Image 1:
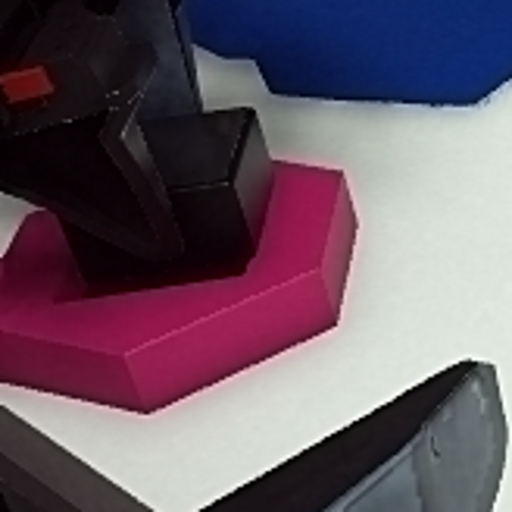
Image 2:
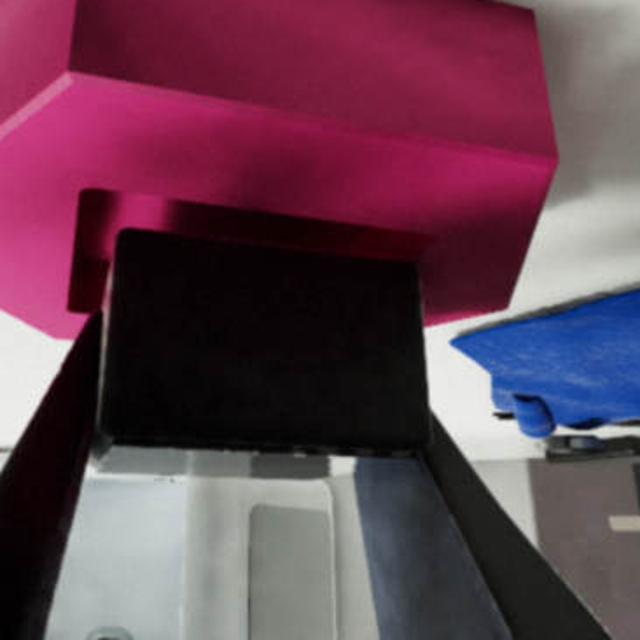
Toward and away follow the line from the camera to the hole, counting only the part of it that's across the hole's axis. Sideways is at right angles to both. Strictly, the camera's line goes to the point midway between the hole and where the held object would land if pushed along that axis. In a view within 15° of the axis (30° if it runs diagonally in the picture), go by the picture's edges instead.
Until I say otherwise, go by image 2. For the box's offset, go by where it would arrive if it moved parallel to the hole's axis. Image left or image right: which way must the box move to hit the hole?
Image left
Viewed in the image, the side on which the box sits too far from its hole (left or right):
Right
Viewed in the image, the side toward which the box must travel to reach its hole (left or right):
Left
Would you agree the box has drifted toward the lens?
No
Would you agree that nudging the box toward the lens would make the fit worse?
No
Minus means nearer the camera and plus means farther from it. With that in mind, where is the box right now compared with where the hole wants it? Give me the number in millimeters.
+5.5 mm
